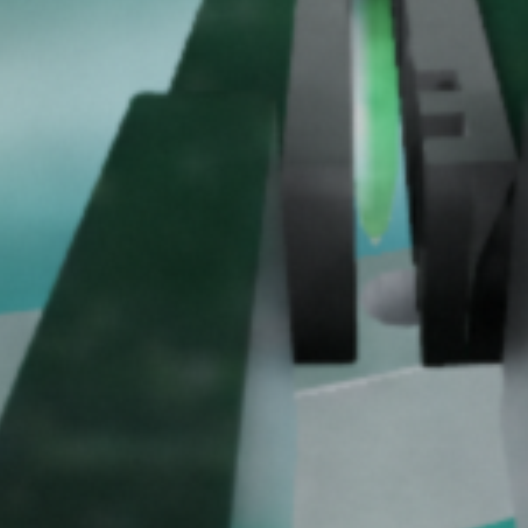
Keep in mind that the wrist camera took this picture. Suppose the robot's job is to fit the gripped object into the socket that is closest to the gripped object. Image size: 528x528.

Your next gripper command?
Shift the gripped object 3.0 mm right and 1.6 mm to the near side. Then push it straight in.
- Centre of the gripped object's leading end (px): [375, 246]
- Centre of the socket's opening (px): [405, 297]
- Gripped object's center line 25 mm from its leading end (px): [373, 31]
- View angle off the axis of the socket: 49°
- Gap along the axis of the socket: 5.7 mm
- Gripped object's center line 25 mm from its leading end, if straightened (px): [368, 31]
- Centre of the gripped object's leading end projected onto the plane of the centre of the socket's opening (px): [376, 288]
